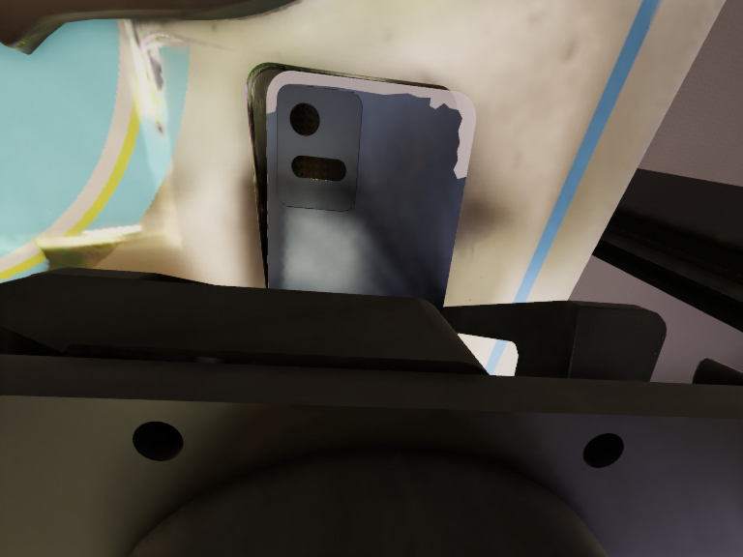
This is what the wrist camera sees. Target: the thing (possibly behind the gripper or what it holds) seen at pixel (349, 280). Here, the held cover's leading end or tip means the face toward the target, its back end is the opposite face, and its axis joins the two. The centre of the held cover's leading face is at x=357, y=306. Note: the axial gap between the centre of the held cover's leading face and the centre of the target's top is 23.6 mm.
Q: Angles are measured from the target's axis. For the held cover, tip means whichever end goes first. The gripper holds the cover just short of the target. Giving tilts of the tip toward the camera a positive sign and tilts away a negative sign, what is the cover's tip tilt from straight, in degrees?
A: -13°
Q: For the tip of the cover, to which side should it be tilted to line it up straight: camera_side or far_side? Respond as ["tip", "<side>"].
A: ["tip", "camera_side"]
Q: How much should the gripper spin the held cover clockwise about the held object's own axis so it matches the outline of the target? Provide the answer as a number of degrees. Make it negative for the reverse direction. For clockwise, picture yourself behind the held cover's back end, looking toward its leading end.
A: -2
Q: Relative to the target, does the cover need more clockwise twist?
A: No.
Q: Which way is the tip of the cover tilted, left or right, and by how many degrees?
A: Right, 5 degrees
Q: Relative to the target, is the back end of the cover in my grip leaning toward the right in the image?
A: No
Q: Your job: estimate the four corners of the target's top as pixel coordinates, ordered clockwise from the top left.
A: x=240, y=57, x=465, y=85, x=404, y=392, x=275, y=404
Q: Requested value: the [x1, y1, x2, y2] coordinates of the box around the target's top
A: [240, 57, 465, 404]
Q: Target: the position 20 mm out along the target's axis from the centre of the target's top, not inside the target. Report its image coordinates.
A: x=354, y=303
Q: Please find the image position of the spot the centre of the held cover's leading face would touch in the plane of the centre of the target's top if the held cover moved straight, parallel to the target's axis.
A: x=350, y=279
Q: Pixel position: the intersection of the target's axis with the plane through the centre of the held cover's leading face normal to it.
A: x=355, y=307
